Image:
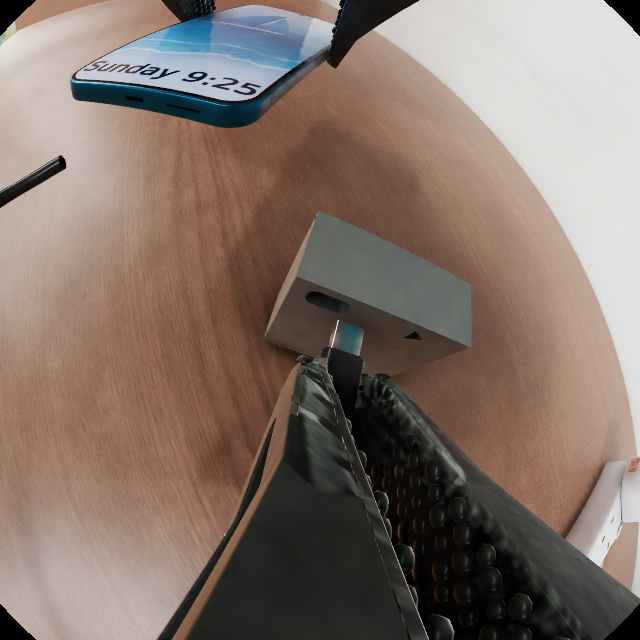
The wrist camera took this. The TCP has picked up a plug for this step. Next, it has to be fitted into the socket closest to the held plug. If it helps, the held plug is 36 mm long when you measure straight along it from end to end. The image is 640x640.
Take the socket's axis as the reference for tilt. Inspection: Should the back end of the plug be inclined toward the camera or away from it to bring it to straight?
The back end should be inclined 2° toward the camera.
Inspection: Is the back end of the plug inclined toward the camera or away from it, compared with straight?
The back end is inclined 2° away from the camera.
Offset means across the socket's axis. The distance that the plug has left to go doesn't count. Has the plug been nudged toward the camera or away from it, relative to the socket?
Away from it
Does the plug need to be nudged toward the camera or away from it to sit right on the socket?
Toward it
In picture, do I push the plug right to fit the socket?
No
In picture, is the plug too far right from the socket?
Yes
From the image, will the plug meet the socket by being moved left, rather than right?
Yes
